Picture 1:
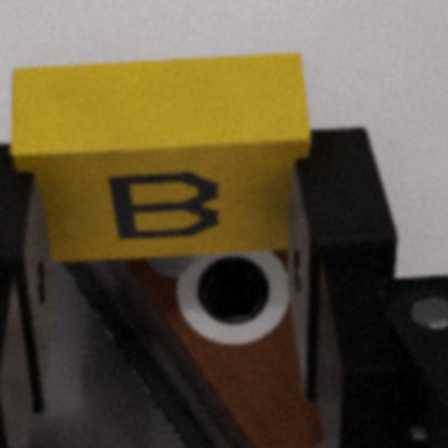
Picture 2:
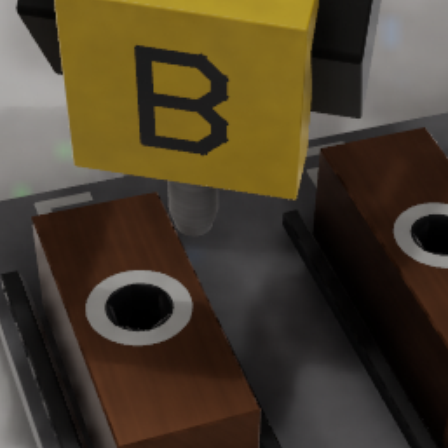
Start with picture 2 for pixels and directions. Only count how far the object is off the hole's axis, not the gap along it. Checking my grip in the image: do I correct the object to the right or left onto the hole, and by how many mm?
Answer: Left, 7.2 mm
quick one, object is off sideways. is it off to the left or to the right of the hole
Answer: to the right
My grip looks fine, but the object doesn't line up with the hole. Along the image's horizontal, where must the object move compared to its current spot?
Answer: To the left of it.
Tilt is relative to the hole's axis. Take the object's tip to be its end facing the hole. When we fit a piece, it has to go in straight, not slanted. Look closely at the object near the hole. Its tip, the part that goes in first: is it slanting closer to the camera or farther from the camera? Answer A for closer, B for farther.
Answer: B
